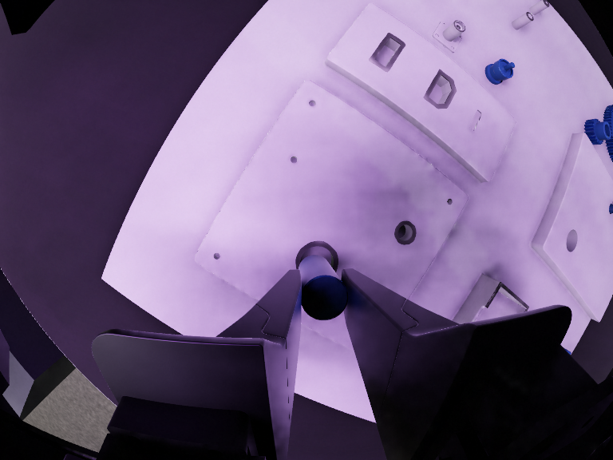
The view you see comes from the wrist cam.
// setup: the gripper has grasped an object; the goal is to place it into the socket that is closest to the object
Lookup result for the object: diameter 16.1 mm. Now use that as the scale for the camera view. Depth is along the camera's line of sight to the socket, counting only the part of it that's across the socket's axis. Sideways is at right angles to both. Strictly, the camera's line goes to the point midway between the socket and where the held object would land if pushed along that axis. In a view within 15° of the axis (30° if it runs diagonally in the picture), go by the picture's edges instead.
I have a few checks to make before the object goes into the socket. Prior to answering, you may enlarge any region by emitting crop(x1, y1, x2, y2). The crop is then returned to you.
crop(260, 220, 390, 350)
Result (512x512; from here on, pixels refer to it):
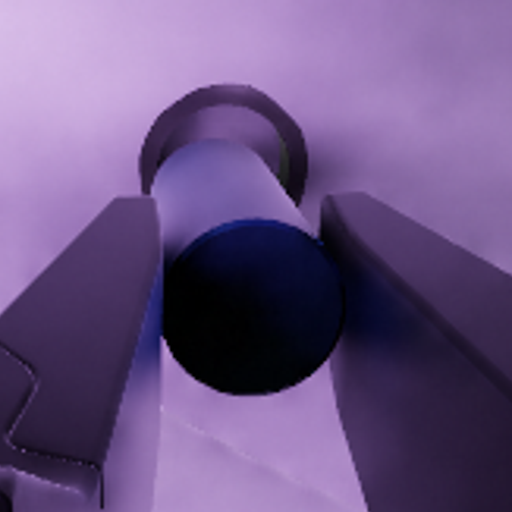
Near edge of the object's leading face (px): (189, 142)
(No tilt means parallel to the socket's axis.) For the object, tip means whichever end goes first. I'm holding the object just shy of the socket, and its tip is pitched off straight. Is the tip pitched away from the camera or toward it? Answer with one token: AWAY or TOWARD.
AWAY
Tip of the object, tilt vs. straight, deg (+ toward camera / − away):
-5°
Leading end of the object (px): (213, 200)
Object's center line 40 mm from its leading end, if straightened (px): (256, 313)
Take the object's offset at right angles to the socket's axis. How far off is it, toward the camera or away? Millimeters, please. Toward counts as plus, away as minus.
-2.4 mm
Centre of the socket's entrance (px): (224, 170)
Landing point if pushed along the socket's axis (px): (211, 195)
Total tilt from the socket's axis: 5°
